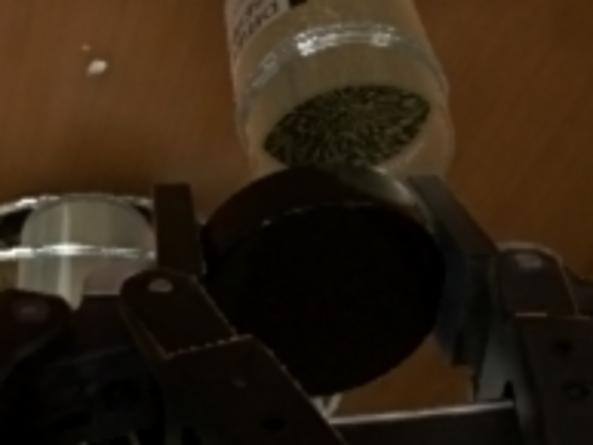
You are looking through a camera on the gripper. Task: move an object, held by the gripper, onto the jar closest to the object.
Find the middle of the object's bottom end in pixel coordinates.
(310, 266)
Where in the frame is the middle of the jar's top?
(354, 159)
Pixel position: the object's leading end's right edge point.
(428, 233)
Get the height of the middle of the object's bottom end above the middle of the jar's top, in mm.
18
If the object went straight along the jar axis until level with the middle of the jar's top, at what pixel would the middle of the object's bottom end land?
(299, 194)
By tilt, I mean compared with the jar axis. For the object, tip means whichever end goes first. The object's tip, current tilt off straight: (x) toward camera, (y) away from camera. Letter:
y
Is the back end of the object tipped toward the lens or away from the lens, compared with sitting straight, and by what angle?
Toward the lens, 12°
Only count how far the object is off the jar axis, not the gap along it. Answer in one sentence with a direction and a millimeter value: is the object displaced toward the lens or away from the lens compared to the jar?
It is displaced 6 mm away from the lens.
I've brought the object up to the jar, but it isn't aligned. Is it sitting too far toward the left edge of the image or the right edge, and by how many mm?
The left edge, 12 mm
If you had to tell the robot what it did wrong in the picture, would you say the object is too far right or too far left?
I'd say it's too far left.
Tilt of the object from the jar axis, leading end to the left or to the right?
left
